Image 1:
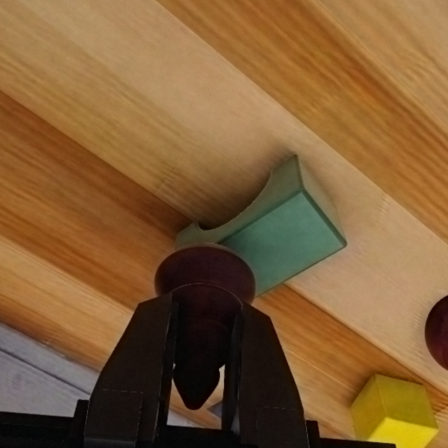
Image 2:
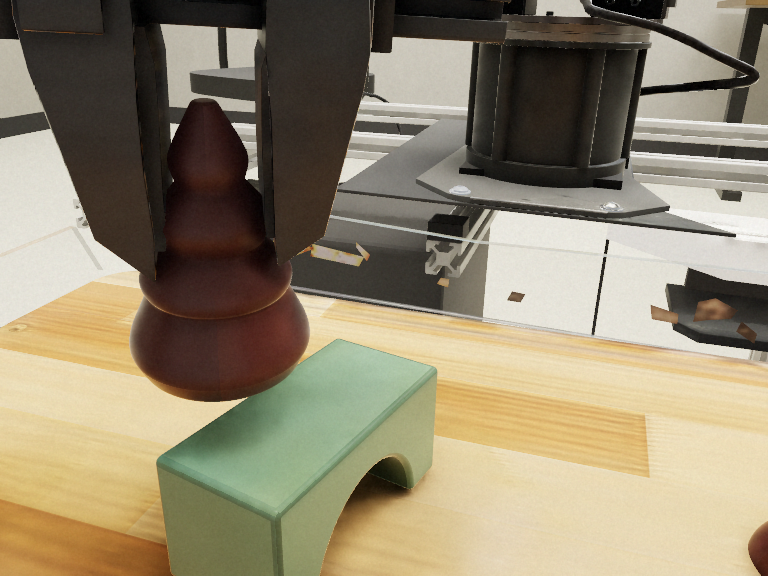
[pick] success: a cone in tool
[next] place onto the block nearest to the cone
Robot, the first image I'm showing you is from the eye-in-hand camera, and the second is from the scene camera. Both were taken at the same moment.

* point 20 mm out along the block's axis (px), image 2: (311, 320)

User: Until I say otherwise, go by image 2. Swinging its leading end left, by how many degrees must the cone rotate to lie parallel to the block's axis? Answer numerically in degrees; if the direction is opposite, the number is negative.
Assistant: -1
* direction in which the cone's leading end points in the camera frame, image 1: [0.04, -0.68, 0.73]
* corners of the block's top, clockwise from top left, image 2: (151, 456), (337, 335), (440, 365), (276, 516)

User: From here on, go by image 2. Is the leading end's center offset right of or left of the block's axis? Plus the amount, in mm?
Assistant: 17.6 mm left

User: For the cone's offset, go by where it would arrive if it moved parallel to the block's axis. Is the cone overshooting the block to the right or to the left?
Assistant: left
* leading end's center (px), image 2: (224, 359)
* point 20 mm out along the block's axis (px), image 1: (257, 296)
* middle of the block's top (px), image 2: (313, 405)
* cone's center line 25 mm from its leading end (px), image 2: (215, 247)
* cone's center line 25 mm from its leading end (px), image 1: (200, 330)

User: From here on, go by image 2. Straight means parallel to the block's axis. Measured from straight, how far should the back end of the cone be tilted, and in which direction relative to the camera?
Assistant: 7°, away from the camera

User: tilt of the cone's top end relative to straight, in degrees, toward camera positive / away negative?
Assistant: +7°
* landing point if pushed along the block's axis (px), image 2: (228, 412)
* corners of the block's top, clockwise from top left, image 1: (167, 275), (303, 187), (349, 246), (216, 322)
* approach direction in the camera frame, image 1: [0.03, -0.58, 0.81]
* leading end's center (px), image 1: (206, 273)
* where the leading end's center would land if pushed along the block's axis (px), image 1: (208, 252)
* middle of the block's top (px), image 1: (255, 261)
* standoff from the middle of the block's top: 12.5 mm

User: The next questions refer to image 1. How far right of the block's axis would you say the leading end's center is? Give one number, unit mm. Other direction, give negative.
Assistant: -17.4

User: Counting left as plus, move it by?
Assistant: -17.4 mm

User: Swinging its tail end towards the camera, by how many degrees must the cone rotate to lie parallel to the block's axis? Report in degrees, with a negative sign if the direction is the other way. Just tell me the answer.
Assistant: +7

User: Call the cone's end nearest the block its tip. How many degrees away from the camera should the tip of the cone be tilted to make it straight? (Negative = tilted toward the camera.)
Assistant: 7°
